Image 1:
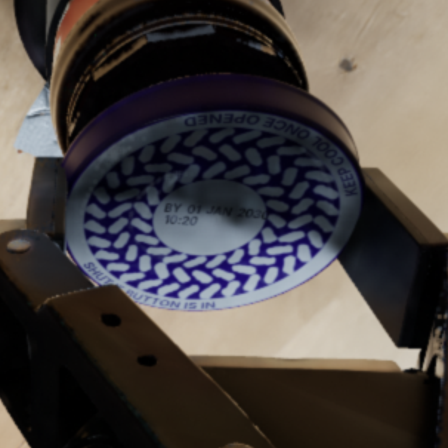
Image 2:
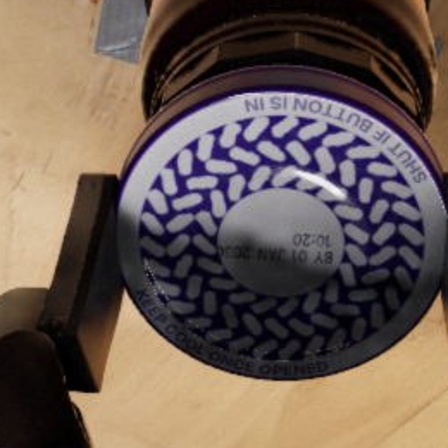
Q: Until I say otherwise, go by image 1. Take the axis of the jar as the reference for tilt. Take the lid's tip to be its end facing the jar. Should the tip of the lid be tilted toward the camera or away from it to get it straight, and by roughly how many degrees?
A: Away from the camera, 15.0°
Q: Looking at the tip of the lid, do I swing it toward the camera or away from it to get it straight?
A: Away
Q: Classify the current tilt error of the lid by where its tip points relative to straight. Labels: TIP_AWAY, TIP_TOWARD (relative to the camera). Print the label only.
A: TIP_TOWARD
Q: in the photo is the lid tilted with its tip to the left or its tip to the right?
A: right
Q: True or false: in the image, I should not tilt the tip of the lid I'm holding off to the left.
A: False
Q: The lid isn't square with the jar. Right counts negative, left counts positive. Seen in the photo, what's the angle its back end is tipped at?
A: 5.1°
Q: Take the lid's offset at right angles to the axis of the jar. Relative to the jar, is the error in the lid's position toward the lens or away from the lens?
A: Away from the lens
